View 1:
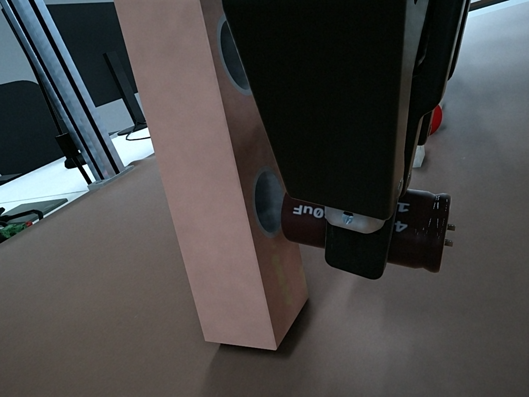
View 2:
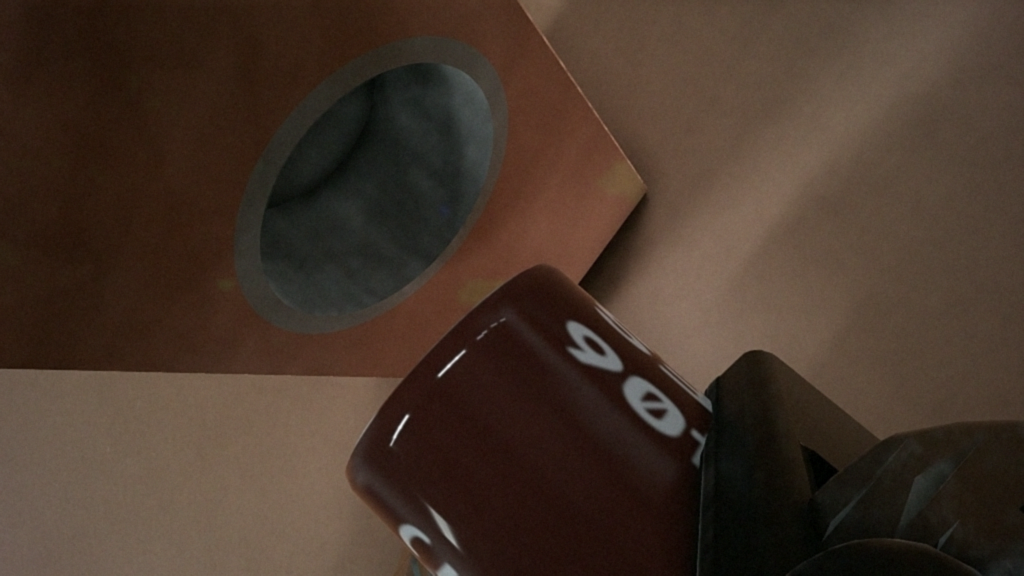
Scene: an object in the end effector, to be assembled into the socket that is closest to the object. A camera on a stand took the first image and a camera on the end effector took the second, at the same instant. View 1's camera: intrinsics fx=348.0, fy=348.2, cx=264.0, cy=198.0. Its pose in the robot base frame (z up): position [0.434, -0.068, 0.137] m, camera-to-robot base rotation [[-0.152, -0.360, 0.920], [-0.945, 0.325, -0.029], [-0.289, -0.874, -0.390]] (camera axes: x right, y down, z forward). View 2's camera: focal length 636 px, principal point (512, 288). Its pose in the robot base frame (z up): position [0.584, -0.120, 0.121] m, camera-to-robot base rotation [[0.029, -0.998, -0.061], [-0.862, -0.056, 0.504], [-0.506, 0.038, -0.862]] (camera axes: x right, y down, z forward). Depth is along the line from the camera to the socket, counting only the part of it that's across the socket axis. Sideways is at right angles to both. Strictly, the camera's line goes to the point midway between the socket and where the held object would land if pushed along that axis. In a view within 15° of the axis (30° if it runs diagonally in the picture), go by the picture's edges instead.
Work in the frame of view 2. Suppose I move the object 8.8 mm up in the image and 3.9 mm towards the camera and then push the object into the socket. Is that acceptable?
Not yet. Tilt the object's back end 12.8° towards the camera, pivoting on its leading end. Then make that move, and push it straight in.
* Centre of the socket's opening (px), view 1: (270, 201)
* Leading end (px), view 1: (294, 208)
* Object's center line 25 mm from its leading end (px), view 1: (350, 218)
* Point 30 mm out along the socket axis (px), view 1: (330, 196)
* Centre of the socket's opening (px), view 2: (391, 200)
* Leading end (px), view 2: (451, 367)
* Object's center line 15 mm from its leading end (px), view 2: (563, 474)
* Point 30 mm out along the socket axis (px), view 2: (613, 382)
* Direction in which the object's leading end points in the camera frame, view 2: [-0.73, -0.65, 0.19]
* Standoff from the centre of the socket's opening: 16.0 mm
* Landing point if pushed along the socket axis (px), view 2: (352, 276)
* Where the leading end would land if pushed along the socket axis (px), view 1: (262, 211)

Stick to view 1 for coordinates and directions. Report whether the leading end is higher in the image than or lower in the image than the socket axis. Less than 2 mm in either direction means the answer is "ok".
Lower

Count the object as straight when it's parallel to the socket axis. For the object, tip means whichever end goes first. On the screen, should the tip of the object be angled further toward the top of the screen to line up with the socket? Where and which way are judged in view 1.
No

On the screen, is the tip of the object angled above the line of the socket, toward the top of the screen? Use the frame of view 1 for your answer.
Yes
